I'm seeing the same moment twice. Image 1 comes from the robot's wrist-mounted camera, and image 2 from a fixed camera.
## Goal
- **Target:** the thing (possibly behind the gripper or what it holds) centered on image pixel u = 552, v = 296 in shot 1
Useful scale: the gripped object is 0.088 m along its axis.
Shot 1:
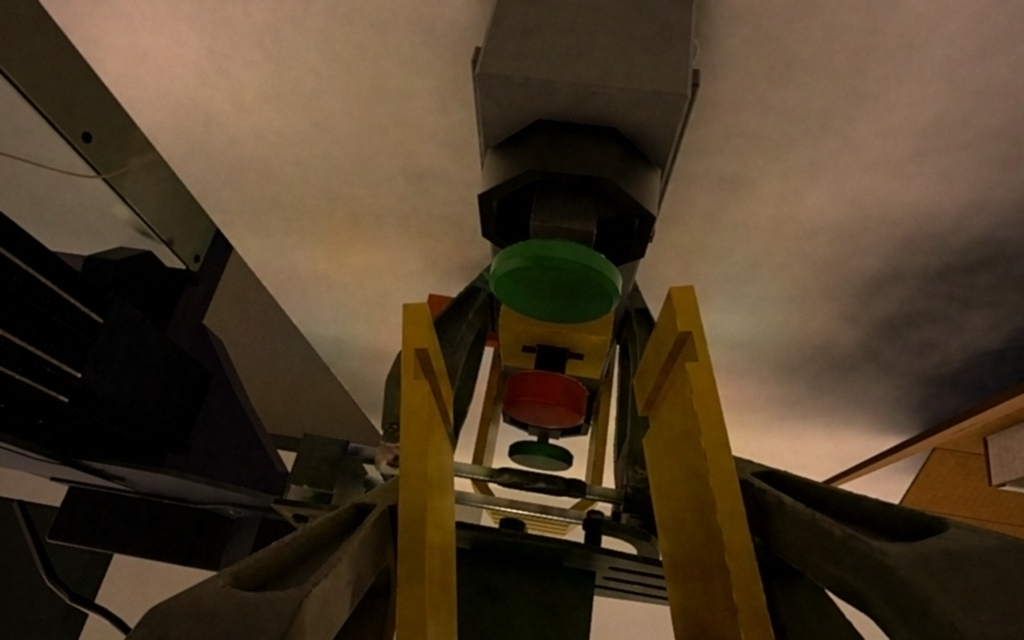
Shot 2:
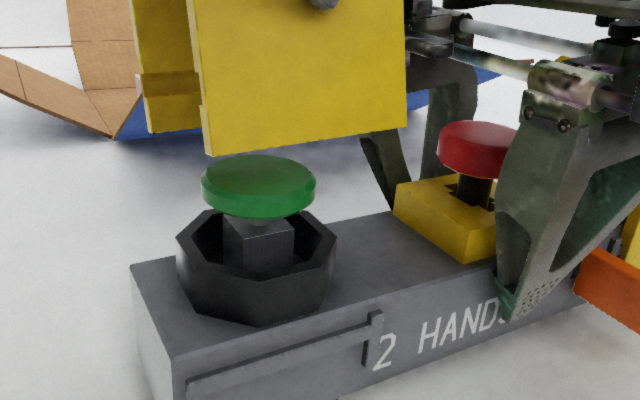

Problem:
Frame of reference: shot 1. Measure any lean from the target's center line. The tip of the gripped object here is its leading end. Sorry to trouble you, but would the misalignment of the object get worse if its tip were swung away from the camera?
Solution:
Yes

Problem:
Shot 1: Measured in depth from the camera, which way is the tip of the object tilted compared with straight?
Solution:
Away from the camera

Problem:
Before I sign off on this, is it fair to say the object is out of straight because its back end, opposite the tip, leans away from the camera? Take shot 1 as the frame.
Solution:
No

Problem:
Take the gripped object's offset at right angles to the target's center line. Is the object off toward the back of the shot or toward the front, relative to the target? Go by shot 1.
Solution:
Toward the back

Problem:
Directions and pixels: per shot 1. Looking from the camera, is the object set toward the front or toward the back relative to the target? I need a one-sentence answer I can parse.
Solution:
It is set toward the back.

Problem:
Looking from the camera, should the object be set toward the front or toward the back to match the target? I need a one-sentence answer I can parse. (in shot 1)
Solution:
It should be set toward the front.

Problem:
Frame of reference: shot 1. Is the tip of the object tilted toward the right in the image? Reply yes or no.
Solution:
no

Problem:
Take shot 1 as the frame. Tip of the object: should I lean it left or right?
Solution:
Right.

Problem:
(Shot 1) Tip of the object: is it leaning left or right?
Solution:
Left.
